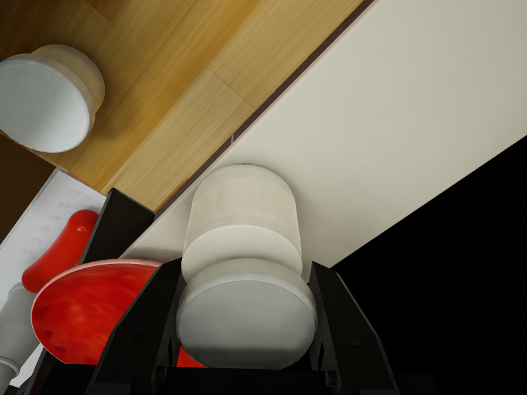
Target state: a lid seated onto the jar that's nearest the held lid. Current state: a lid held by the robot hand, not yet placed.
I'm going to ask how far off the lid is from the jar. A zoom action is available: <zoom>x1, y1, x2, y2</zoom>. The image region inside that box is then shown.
<zoom>130, 135, 390, 395</zoom>
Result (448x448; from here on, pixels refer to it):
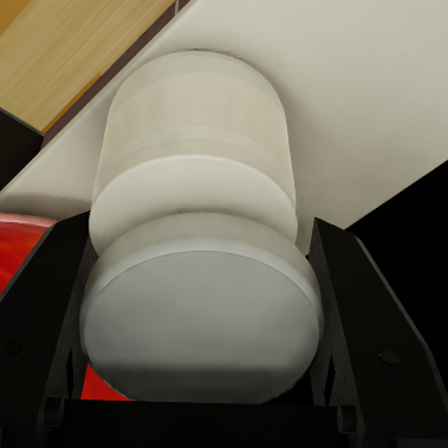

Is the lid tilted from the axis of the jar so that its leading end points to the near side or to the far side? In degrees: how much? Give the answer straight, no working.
Far side, 8 degrees

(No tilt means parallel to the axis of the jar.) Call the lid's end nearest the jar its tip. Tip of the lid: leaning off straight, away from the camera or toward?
Away

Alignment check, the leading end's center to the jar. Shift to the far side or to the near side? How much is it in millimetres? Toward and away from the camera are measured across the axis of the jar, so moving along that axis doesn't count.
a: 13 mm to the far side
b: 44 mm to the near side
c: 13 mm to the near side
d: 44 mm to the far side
c

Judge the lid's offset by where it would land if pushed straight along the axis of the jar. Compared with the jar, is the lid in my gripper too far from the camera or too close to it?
It's too far from the camera.

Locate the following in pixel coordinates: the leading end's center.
(202, 303)

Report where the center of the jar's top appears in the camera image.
(193, 234)

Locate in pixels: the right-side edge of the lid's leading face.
(319, 305)

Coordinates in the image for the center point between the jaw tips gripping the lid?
(203, 259)

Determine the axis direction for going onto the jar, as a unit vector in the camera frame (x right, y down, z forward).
[-0.02, -0.60, 0.80]

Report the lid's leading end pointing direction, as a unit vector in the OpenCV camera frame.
[-0.02, -0.49, 0.87]

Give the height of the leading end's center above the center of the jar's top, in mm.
6 mm

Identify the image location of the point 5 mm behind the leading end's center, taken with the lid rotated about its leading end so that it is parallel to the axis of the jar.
(202, 326)

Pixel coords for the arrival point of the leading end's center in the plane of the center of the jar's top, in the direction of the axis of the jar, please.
(203, 278)
